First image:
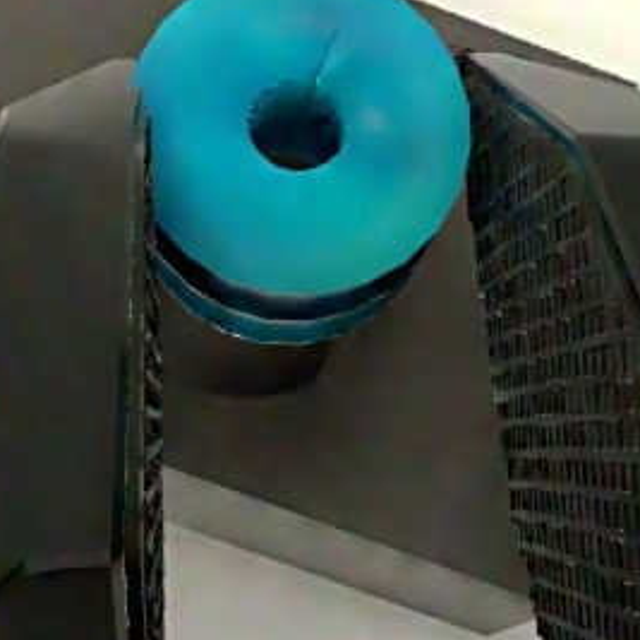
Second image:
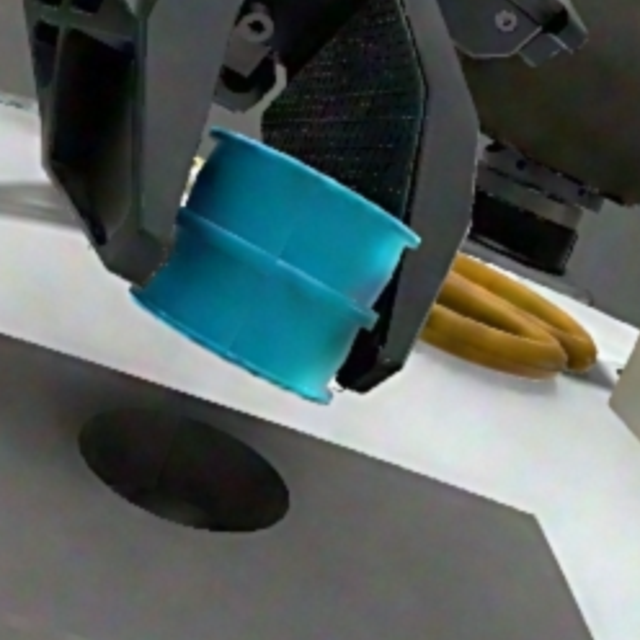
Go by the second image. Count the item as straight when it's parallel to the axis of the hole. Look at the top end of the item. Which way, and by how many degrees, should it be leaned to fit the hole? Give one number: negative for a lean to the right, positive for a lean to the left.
+9°
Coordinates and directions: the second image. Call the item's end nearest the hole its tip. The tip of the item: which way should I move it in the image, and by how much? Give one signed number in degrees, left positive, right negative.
-9°
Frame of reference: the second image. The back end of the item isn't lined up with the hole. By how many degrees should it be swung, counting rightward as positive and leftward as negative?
-9°
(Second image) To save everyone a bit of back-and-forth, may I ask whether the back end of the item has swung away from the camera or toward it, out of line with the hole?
Away
